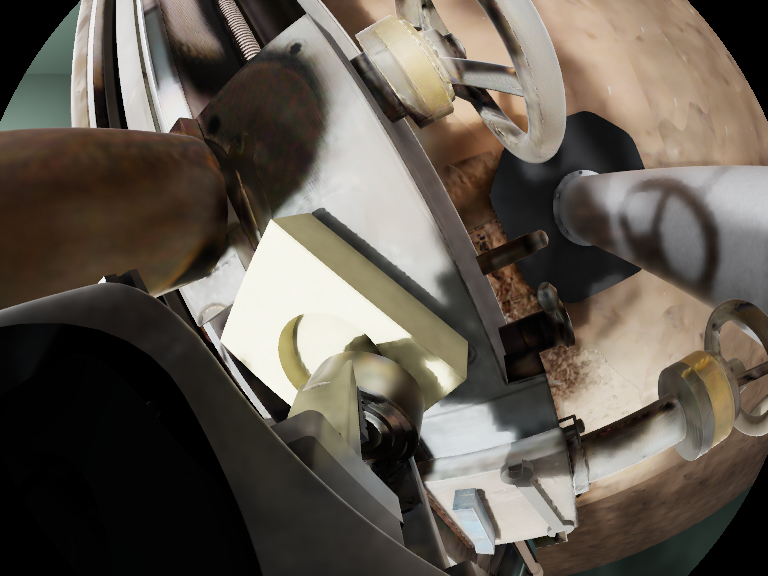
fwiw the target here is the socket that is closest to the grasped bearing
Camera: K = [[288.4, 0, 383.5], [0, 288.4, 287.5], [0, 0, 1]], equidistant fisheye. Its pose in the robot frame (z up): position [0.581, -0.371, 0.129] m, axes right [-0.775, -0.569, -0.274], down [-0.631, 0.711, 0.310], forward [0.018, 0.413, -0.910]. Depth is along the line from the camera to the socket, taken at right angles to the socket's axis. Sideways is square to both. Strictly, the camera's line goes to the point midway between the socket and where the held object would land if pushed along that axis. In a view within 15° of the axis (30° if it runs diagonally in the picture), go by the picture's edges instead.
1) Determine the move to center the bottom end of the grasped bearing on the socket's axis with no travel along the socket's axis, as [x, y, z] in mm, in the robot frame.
[21.0, 2.8, 0.0]
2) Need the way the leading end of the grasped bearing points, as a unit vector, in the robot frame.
[0.06, 0.02, -1.00]
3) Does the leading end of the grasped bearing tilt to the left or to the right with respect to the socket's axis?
Left
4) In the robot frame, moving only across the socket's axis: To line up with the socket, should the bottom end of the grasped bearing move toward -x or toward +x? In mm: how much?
+x, 21.0 mm
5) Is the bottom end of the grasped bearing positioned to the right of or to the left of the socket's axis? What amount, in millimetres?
Right, 21.2 mm
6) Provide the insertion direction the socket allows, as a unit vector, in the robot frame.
[0.00, 0.00, -1.00]
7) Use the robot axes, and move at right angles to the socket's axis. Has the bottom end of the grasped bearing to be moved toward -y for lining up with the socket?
No
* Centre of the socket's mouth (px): (328, 368)
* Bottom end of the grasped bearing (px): (366, 398)
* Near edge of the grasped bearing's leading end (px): (395, 360)
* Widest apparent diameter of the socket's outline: 122 px
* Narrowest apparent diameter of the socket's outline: 88 px
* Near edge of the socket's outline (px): (353, 324)
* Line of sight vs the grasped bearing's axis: 44°
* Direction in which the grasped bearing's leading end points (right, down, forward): [0.21, -0.33, 0.92]
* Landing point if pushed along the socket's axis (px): (369, 394)
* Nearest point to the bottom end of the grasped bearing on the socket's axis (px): (325, 372)
